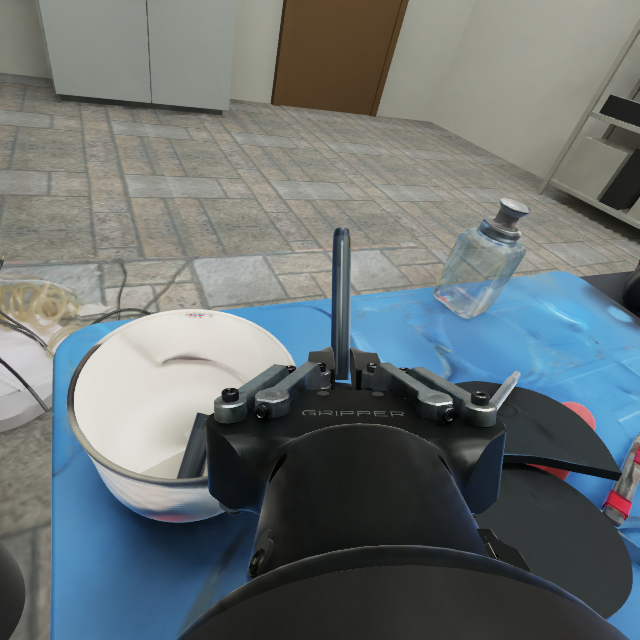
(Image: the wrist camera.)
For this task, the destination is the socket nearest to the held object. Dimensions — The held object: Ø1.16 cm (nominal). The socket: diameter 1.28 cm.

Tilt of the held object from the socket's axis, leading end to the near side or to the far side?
near side
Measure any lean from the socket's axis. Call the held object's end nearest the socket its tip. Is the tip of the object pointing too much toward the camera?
Yes
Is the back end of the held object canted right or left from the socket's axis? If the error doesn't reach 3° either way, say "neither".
left
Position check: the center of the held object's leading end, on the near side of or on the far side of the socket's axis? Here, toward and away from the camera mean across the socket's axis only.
far side
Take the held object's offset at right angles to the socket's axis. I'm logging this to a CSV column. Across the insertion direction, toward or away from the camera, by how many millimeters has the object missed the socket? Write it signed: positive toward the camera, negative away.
-5
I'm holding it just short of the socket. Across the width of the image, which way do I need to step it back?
To the right.
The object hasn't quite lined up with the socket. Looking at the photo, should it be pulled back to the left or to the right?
It should be pulled back to the right.
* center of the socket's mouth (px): [351, 390]
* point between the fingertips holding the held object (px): [340, 350]
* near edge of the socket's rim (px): [350, 395]
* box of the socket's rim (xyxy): [339, 386, 362, 395]
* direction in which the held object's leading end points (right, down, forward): [-0.02, 0.99, -0.10]
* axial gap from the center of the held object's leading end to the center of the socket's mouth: 4 mm
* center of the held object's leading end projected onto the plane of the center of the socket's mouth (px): [339, 385]
